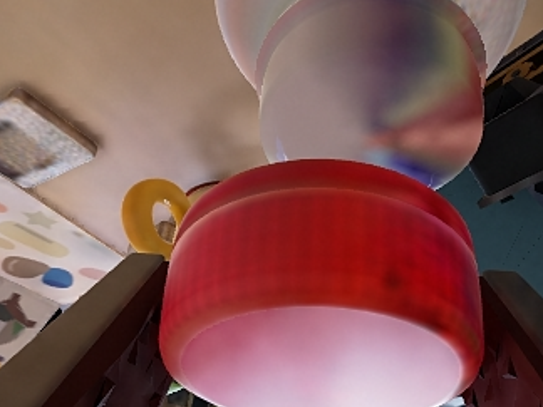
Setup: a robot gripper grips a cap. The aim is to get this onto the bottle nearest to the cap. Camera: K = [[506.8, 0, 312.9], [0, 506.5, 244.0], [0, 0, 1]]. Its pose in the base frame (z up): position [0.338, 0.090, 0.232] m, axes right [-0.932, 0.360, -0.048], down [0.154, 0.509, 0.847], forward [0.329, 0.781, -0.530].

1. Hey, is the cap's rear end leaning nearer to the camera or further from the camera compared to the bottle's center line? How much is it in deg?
nearer, 6 degrees
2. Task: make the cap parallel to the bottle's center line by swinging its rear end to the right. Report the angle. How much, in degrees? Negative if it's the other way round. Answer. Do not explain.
-1
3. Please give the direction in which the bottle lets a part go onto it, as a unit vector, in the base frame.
[0.00, 0.00, -1.00]
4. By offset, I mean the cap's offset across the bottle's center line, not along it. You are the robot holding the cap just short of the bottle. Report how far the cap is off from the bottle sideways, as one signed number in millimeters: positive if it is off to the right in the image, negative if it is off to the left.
-7 mm
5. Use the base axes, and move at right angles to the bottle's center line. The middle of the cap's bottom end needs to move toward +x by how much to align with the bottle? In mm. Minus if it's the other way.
-7
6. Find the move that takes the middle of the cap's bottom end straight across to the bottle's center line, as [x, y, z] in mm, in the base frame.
[-6.9, 0.6, 0.0]
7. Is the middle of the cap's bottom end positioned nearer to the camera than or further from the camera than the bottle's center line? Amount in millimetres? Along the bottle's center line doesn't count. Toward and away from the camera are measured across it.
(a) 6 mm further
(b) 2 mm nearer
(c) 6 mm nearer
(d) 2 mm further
d
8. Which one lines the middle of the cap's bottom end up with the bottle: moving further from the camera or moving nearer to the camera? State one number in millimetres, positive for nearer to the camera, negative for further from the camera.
2
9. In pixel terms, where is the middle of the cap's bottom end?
(322, 264)
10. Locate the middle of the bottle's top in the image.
(369, 141)
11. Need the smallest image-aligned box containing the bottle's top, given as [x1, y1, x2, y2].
[258, 46, 482, 207]
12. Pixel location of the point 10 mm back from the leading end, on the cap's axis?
(320, 326)
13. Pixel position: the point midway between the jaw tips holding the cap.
(320, 318)
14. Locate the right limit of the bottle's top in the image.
(482, 141)
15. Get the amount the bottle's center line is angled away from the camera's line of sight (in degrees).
46 degrees
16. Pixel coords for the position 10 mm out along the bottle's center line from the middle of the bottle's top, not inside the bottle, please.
(369, 190)
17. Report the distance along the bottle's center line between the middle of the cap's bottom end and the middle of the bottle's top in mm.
22 mm
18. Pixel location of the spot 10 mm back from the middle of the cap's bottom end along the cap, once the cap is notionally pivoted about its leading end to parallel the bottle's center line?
(320, 329)
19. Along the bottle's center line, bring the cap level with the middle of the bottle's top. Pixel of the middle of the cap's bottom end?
(328, 148)
